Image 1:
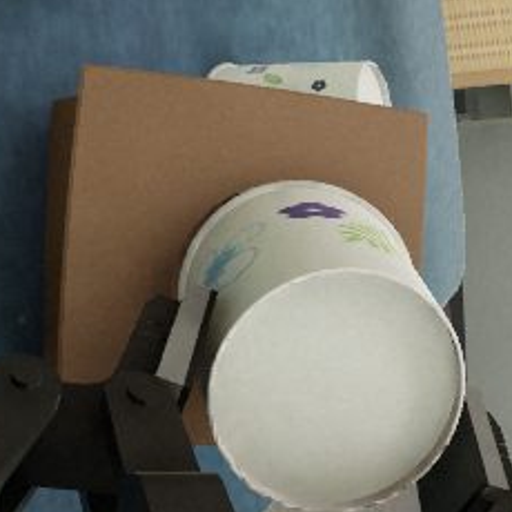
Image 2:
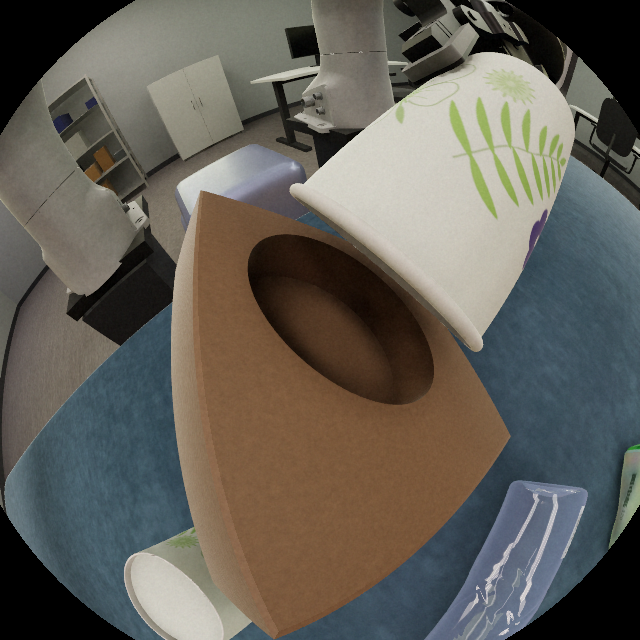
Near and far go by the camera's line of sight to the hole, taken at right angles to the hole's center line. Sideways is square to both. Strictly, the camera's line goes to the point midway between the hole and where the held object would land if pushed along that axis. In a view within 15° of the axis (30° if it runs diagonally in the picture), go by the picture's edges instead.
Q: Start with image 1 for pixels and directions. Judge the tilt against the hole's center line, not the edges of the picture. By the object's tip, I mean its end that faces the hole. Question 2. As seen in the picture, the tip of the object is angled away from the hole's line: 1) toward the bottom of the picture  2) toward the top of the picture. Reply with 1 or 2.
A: 2
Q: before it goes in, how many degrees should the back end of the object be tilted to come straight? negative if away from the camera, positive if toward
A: -12°
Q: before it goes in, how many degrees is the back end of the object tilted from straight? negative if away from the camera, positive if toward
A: +12°
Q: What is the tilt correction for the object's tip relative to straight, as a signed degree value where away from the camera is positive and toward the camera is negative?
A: -12°
